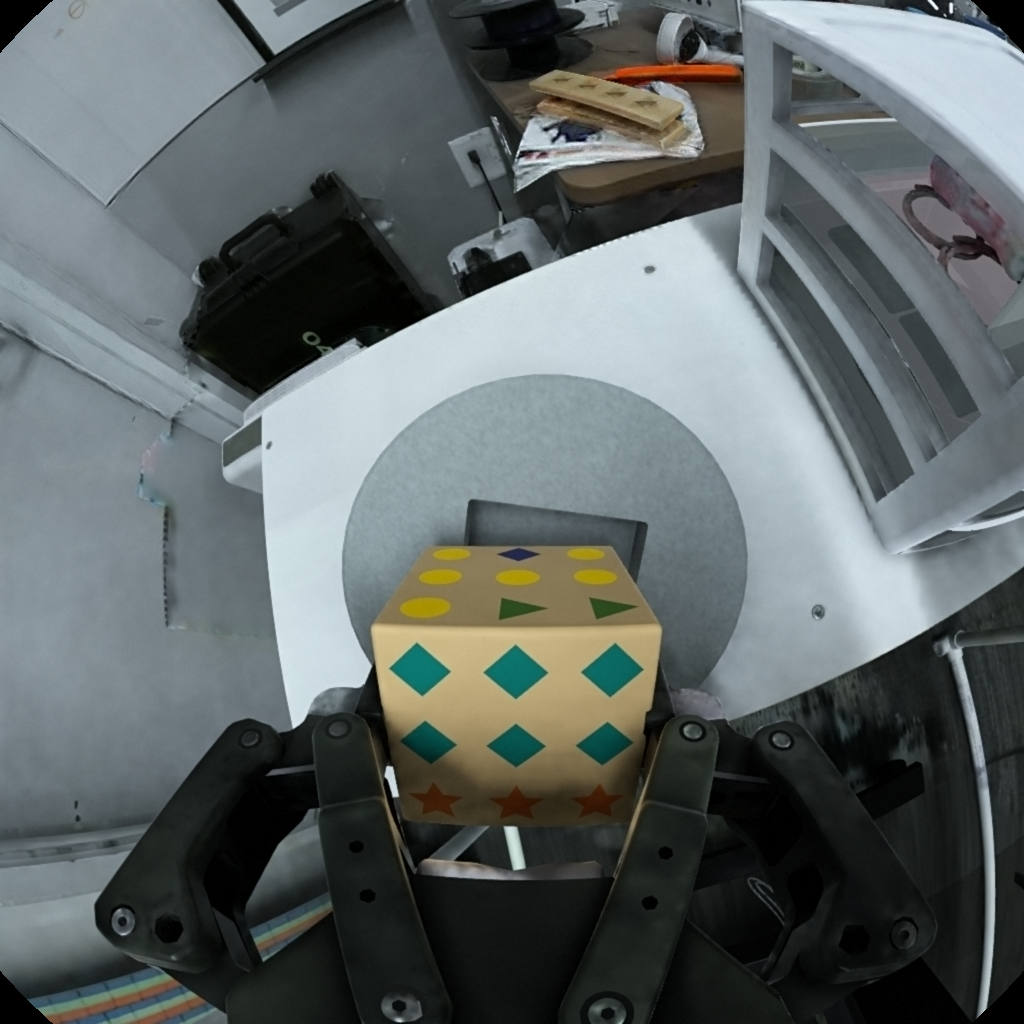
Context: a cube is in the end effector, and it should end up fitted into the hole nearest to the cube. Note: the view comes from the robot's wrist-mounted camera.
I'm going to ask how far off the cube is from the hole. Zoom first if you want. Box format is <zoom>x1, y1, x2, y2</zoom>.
<zoom>270, 440, 670, 840</zoom>
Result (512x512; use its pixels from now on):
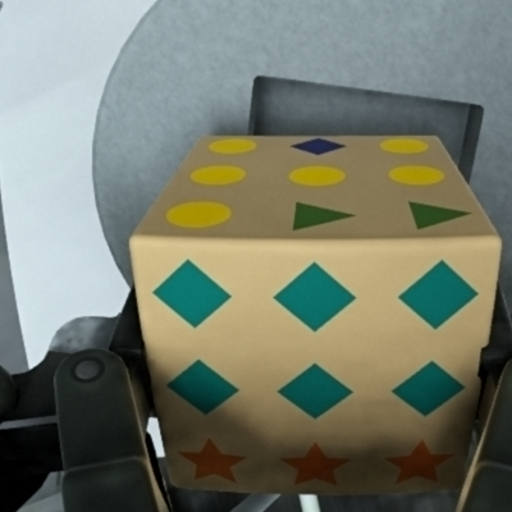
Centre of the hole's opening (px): (354, 198)
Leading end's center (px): (319, 243)
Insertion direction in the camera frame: [0.04, -0.23, 0.97]
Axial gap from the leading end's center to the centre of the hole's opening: 14 mm
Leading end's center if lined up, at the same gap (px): (355, 220)
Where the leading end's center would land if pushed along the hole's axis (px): (320, 220)
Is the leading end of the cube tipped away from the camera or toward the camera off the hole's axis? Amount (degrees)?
1.0° away
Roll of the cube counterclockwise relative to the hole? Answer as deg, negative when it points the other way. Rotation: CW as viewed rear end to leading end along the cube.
7.7
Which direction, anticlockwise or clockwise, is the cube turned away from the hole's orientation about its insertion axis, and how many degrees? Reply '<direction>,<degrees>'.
anticlockwise,7.7
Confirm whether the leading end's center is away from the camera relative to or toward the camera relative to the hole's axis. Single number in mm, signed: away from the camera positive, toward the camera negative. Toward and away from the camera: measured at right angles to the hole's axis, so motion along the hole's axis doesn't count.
6
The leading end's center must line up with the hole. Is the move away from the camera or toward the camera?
Toward
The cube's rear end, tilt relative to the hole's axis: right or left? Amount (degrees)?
1.0° right
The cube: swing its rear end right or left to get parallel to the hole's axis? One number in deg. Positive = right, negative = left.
-1.0
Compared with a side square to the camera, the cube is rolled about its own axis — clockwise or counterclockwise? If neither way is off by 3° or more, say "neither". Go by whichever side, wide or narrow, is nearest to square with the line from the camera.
neither
